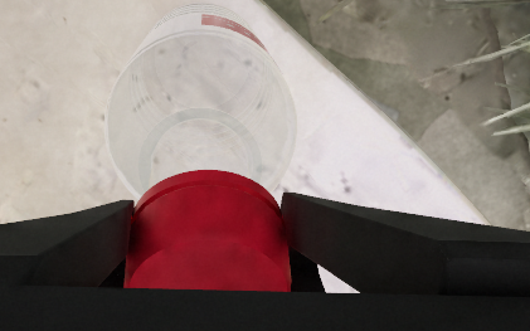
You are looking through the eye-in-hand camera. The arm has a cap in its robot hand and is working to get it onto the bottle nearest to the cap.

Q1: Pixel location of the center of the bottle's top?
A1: (200, 189)
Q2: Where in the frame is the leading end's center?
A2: (207, 228)
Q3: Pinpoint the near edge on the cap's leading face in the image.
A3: (208, 169)
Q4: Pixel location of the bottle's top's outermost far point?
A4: (199, 237)
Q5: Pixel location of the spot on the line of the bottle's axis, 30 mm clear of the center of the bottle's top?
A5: (199, 241)
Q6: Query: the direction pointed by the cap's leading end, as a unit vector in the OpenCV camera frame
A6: [-0.03, -0.64, 0.76]
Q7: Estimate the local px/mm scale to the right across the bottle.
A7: 4.1
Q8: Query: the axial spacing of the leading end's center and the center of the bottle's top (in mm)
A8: 23.8
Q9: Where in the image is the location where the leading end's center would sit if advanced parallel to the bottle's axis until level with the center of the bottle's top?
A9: (206, 189)
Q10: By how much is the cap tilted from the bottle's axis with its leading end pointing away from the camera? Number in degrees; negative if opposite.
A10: -20.8
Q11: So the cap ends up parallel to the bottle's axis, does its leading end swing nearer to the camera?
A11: No
